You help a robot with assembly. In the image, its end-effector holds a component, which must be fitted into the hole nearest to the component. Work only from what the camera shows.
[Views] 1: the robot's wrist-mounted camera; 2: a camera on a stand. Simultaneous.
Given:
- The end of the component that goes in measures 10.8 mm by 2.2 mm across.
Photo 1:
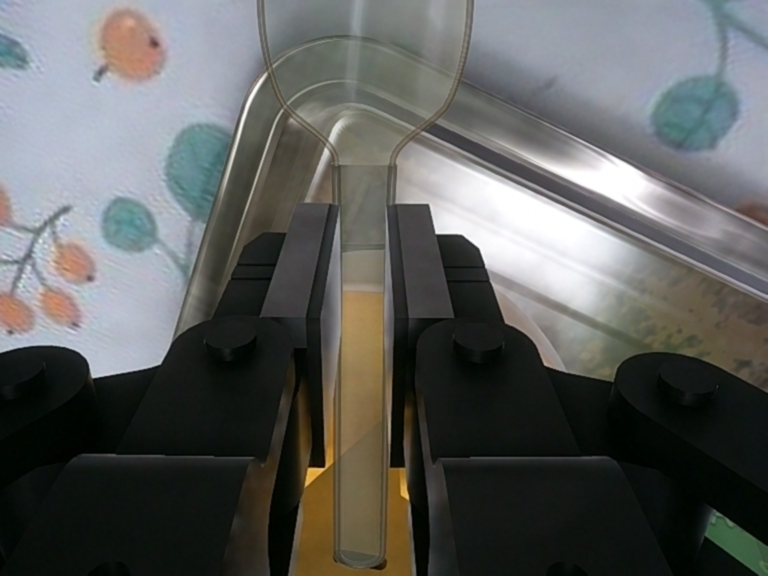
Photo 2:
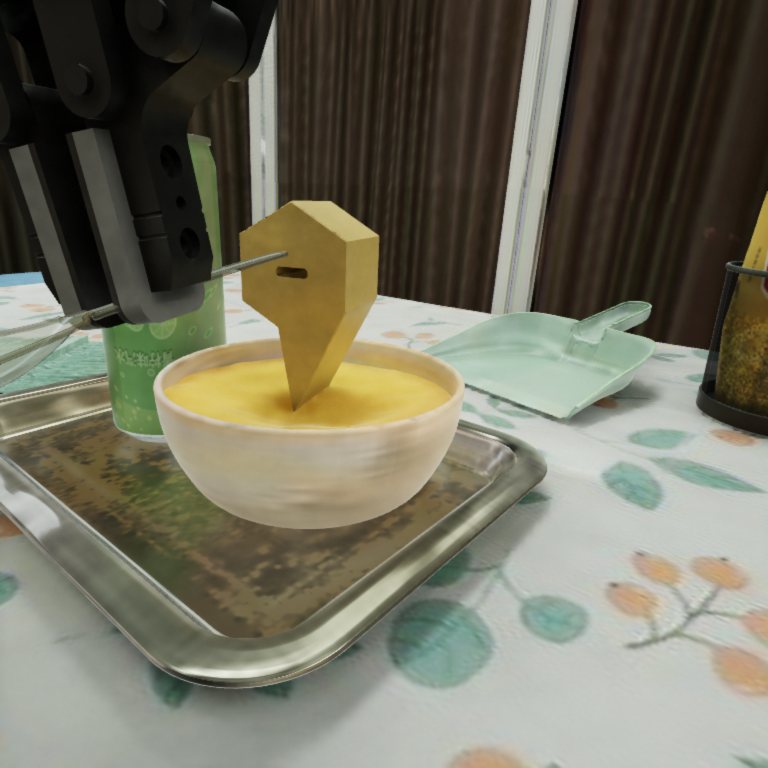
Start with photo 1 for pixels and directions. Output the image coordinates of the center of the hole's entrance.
[359, 559]
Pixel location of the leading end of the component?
[359, 567]
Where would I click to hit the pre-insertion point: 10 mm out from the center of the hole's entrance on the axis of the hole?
[360, 529]
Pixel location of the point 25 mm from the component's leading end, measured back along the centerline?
[360, 475]
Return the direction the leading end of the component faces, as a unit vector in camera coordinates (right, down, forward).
[-0.02, 0.89, 0.45]
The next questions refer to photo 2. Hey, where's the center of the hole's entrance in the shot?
[291, 272]
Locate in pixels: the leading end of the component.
[279, 254]
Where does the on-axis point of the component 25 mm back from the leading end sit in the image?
[240, 267]
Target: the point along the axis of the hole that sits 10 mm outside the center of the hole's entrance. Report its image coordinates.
[278, 276]
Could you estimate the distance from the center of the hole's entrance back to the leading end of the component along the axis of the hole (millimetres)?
6.5
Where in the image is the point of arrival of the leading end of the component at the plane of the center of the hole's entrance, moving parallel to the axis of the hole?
[288, 252]
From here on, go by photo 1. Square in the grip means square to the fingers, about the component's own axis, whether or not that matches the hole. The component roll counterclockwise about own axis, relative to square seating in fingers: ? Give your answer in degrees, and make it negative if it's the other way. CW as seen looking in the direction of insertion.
1.7
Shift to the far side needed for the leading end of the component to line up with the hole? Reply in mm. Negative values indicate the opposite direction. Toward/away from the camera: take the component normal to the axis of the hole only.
6.9
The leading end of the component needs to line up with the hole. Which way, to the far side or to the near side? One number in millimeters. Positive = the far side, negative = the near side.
6.9
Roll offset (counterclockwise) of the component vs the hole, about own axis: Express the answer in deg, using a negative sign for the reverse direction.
12.4
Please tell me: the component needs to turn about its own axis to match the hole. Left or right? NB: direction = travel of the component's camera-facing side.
Left
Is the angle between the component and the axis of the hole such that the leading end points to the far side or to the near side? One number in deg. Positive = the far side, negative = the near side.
-4.2
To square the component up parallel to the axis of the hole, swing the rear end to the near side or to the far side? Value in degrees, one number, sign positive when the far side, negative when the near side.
-4.2
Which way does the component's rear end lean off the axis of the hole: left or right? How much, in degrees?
0.5° left
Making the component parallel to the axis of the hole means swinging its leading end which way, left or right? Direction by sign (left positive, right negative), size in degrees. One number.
0.5
